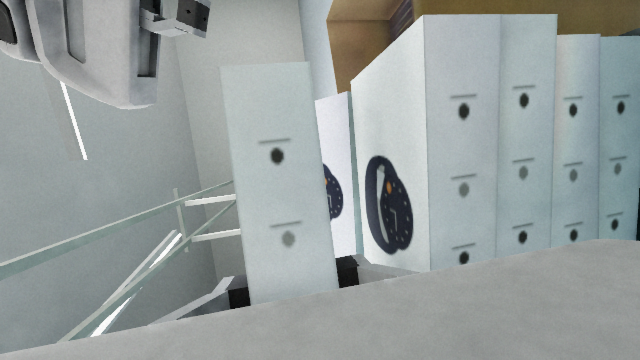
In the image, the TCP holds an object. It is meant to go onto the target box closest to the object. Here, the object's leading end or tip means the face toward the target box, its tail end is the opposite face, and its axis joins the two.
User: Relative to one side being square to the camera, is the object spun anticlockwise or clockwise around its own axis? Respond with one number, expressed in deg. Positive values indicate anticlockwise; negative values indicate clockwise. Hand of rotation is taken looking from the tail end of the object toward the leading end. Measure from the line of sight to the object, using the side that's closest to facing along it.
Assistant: -17

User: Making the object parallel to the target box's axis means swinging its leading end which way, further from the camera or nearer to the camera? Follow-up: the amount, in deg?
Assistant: Further, 1°

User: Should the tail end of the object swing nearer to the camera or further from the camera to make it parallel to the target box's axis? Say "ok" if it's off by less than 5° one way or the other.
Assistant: ok

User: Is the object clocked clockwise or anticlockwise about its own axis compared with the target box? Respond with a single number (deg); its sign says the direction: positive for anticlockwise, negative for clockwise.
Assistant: 8

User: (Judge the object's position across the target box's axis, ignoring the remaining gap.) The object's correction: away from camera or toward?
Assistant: Toward the camera.
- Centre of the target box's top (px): (383,205)
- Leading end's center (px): (321,239)
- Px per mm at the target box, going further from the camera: 0.7
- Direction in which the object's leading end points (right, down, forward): [0.98, -0.13, 0.14]
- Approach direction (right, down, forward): [0.98, -0.13, 0.16]
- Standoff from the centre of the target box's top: 39.2 mm
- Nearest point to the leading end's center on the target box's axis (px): (318,215)
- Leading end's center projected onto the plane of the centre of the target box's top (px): (385,227)
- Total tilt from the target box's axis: 1°
